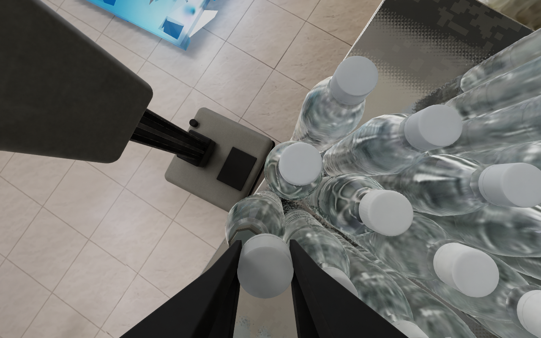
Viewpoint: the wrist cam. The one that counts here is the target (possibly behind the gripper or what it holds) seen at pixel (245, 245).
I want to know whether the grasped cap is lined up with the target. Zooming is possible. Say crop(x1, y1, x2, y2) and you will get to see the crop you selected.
crop(180, 170, 320, 310)
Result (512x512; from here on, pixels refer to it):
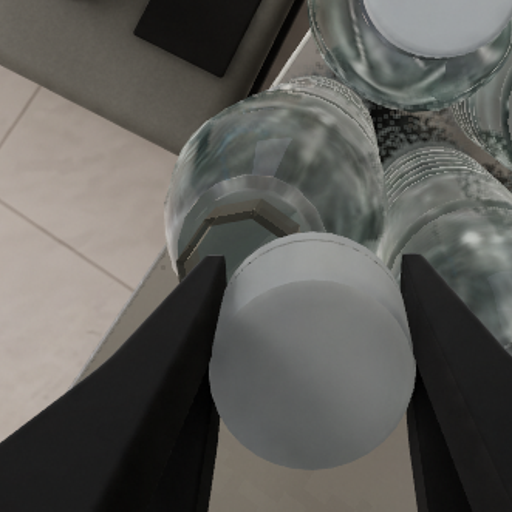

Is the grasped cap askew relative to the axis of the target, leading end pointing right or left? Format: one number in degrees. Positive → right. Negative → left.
-7.0

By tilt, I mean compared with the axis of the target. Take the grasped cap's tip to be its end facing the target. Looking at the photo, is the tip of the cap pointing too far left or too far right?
It's pointing too far left.

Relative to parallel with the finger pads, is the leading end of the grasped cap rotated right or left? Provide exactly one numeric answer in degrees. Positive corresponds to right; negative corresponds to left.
-0.9

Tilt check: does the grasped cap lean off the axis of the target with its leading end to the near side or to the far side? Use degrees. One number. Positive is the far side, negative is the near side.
-8.8
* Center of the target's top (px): (239, 275)
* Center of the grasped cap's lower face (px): (312, 318)
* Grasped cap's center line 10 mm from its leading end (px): (312, 358)
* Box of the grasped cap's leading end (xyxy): [219, 230, 404, 404]
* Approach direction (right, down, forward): [0.04, 0.08, 1.00]
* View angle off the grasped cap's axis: 30.5°
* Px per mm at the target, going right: 5.7
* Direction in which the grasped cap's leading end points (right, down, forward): [-0.03, -0.10, 0.99]
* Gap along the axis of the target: 15.4 mm
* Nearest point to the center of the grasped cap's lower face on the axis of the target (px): (223, 307)
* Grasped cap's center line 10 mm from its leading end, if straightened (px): (308, 345)
